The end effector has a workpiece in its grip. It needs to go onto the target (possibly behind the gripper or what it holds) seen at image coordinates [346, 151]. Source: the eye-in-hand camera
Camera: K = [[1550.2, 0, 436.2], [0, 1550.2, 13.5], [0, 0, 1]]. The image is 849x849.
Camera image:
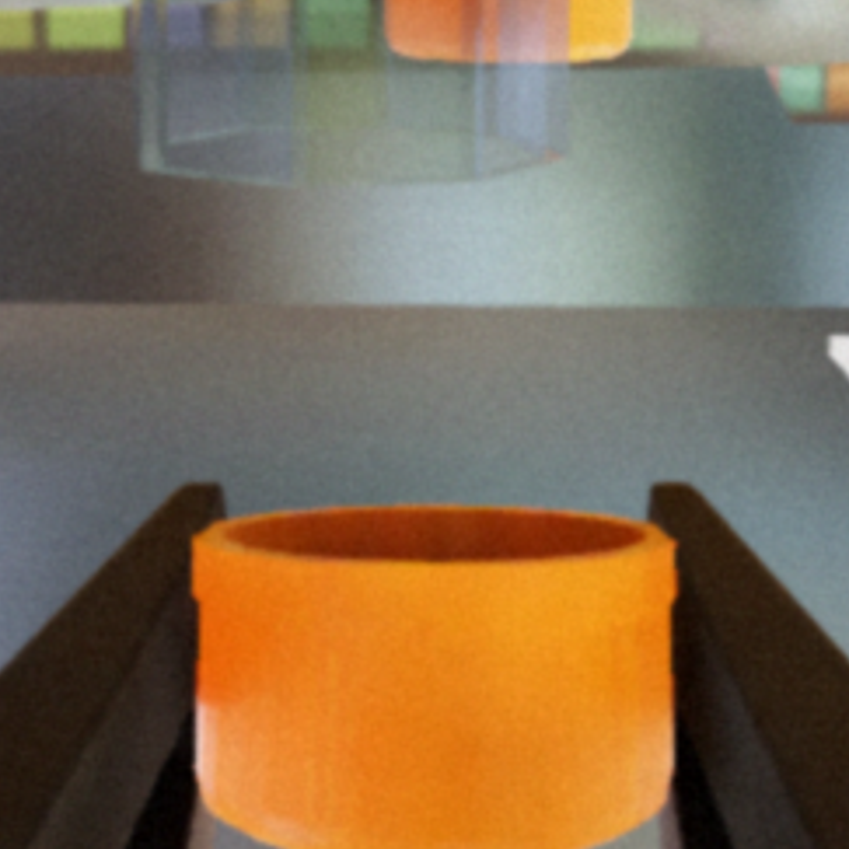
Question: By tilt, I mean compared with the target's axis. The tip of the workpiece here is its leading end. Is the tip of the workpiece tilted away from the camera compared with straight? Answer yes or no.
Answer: yes

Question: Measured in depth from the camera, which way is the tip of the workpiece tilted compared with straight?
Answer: Away from the camera

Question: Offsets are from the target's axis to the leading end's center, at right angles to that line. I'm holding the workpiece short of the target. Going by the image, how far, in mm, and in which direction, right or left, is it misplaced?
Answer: 5.6 mm, right

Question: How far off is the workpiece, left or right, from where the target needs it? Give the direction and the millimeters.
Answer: 5.6 mm right

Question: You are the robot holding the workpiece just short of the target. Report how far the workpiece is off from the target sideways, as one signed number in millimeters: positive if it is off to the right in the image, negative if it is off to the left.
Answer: +5.6 mm

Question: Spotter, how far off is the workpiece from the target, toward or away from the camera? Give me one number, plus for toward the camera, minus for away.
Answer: -8.3 mm
